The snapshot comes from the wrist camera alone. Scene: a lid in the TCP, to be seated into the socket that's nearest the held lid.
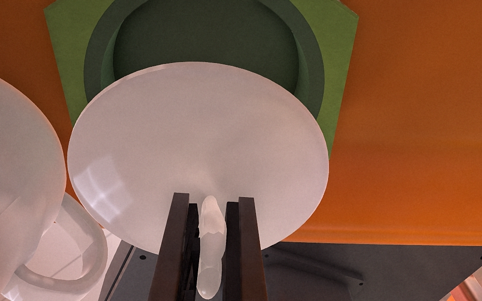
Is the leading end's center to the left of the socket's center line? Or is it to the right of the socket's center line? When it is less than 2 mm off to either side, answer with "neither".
neither

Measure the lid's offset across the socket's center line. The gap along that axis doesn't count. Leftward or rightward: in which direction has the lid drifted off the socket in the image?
Leftward

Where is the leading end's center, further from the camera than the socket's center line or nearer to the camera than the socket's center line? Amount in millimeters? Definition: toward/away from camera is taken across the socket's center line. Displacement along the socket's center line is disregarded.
8.4 mm further

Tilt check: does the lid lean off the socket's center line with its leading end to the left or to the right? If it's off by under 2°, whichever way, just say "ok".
ok

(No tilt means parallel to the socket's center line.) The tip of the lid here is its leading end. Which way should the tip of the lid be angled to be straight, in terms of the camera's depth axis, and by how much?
Away from the camera, 4.8°
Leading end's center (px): [201, 176]
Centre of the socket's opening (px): [207, 96]
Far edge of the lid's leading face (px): [199, 252]
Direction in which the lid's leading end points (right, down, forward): [-0.03, -0.63, 0.78]
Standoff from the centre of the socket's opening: 37.5 mm
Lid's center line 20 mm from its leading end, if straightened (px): [199, 224]
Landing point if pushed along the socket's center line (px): [204, 116]
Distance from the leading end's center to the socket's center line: 8.4 mm
